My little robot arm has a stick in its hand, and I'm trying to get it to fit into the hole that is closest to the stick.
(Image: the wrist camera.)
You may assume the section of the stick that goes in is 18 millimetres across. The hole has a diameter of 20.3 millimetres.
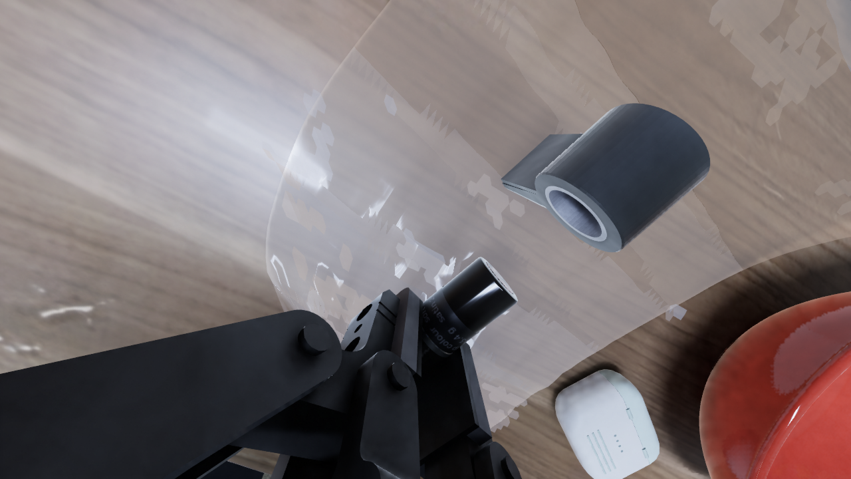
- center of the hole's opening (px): [573, 213]
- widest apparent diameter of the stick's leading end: 59 px
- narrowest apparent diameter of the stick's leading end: 5 px
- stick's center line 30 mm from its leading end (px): [430, 332]
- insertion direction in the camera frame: [0.74, -0.67, -0.07]
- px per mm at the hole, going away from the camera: 1.1
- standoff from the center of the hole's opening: 31.0 mm
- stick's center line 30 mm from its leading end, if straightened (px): [429, 339]
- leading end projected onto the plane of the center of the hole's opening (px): [576, 210]
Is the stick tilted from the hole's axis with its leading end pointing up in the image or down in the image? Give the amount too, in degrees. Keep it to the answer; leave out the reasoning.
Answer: down, 2.8 degrees
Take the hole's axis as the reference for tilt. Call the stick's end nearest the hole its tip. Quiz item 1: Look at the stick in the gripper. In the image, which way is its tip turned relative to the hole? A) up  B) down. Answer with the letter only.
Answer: B
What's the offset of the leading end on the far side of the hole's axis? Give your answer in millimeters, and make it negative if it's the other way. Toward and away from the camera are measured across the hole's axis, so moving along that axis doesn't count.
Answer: -3.8
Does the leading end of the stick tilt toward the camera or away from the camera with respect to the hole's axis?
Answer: toward
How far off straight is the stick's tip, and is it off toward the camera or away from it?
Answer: 7.2°, toward the camera
